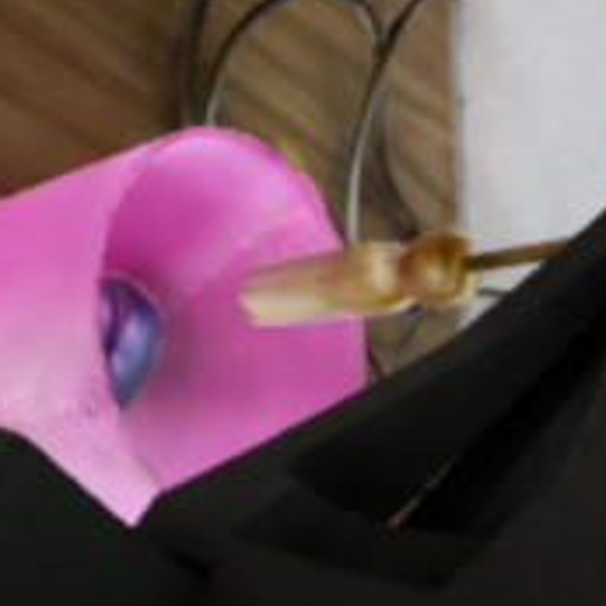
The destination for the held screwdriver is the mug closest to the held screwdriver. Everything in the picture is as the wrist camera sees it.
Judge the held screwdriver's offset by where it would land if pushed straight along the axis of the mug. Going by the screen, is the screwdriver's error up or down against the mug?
The error is up on the screen.
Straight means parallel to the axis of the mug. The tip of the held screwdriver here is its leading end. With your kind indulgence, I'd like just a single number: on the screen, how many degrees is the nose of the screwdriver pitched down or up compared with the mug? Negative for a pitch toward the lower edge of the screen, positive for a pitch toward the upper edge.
+2°
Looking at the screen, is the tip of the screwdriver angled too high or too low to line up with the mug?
Too high
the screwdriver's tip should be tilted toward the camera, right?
yes
